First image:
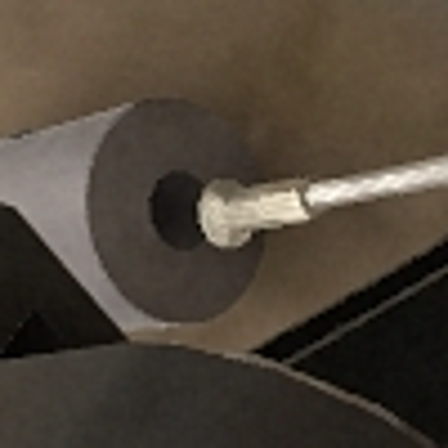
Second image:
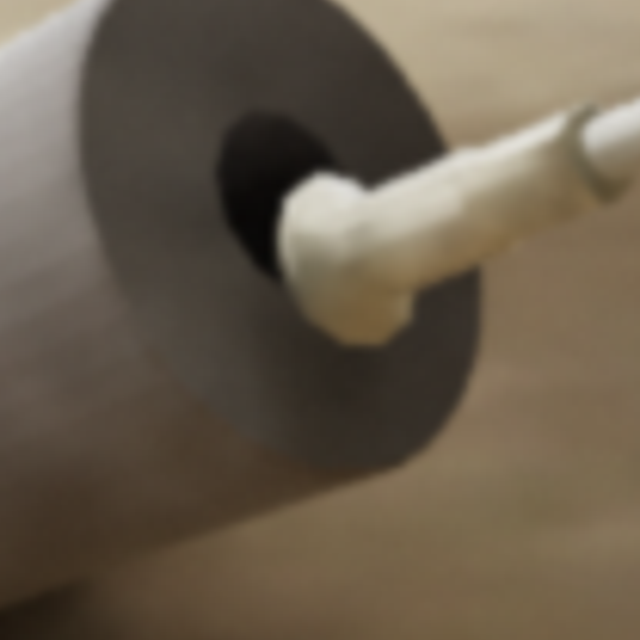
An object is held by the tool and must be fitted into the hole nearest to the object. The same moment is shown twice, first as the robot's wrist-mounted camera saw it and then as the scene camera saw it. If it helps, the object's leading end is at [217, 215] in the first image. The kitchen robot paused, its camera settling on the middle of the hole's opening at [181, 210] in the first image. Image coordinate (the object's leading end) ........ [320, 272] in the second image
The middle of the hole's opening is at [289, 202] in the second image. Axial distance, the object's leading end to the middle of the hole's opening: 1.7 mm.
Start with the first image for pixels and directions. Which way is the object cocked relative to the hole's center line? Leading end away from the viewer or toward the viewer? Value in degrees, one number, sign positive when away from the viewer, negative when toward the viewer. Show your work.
Leading end at [217, 215]
30 mm back along its center line: [384, 182]
If it were straight, that would be at [384, 187]
The difference has a component of 0.7 px away from the viewer
At about 5.9 px/mm, that's 0.7 / 5.9 = 0.1 mm
Its back end leans asin(0.1 / 30) = 0° that way
Final answer: 0

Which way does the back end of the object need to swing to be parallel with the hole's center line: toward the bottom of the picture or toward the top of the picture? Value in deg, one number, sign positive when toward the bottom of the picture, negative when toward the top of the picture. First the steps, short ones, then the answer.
Leading end at [217, 215]
30 mm back along its center line: [384, 182]
If it were straight, that would be at [384, 187]
The difference has a component of 4.3 px toward the top of the picture
At about 8.76 px/mm, that's 4.3 / 8.76 = 0.5 mm
Its back end leans asin(0.5 / 30) = 1° that way, so its leading end points toward the bottom of the picture
Final answer: 1

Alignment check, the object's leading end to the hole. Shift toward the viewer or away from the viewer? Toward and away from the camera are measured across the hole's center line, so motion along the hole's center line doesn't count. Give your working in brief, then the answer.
The first image: leading end at [217, 215], hole at [181, 210]
The second image: leading end at [320, 272], hole at [289, 202]
Let g be the gap along the axis, d the offset away from the first image's camera, and s the offset downward in the first image
s ≈ 1.5 mm
In the first image it looks 4.5 mm out along the axis: 0.62 g + 0.78 d - 0.01 s = 4.5
In the second image it looks -0.2 mm out along the axis: 0.77 g - 0.14 d - 0.62 s = -0.2
Solving: g = 1.7 mm, d = 4.4 mm
Final answer: Toward

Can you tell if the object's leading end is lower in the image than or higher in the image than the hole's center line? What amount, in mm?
Lower, 1.5 mm
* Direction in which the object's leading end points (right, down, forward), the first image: [-0.65, 0.20, 0.73]
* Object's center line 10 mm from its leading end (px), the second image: [465, 209]
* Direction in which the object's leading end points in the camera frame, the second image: [-0.58, 0.36, 0.73]
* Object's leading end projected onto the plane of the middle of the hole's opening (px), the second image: [296, 282]
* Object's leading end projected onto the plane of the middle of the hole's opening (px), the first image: [209, 216]
